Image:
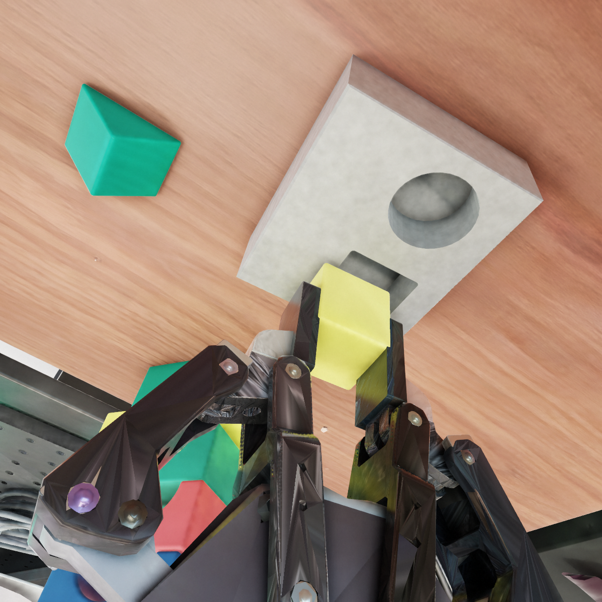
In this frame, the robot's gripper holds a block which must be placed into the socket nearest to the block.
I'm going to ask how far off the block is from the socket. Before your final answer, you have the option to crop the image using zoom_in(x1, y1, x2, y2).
zoom_in(240, 200, 470, 430)
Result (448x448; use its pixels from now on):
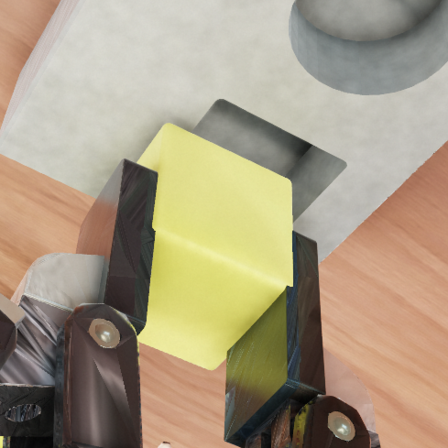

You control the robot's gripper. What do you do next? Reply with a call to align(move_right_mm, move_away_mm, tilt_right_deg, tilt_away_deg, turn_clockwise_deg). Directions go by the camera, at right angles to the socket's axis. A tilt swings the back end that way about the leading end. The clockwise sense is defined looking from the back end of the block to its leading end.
align(9.5, -3.5, -1, 0, 1)

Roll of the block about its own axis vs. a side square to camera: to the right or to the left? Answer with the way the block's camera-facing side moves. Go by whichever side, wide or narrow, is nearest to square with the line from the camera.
Right

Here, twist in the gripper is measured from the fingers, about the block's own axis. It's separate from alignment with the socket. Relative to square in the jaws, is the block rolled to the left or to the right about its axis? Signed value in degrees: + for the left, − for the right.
-1

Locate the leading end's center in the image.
x=193, y=195

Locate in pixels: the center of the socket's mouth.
x=242, y=180

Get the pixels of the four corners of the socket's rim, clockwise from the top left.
x=218, y=96, x=349, y=163, x=264, y=253, x=142, y=195

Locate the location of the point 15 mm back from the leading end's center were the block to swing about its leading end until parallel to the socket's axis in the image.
x=188, y=248

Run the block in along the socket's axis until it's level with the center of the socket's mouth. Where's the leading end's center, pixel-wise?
x=194, y=189
